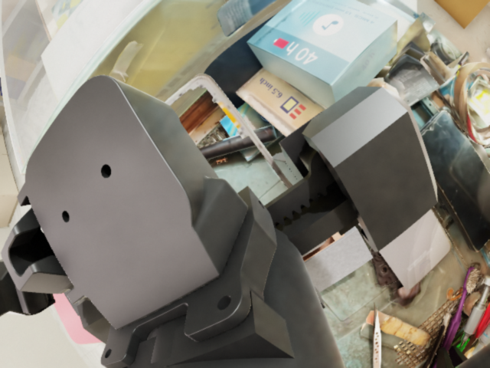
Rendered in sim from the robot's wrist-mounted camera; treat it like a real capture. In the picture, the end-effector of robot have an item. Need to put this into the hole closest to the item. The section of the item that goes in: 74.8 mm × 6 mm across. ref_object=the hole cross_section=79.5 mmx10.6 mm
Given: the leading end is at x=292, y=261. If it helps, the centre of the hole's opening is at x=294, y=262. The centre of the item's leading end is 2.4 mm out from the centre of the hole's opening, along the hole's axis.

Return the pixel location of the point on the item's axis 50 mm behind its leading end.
x=259, y=223
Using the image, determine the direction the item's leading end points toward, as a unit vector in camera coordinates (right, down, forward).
[0.60, 0.73, 0.34]
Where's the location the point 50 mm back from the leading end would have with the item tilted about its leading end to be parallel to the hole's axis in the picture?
x=259, y=221
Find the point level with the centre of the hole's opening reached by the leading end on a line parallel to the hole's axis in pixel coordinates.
x=293, y=262
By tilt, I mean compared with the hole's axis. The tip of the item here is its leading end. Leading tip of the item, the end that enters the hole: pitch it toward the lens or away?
Toward the lens
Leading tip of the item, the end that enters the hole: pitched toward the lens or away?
Away
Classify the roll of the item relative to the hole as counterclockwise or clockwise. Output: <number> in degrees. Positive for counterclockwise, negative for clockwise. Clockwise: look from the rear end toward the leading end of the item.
-1
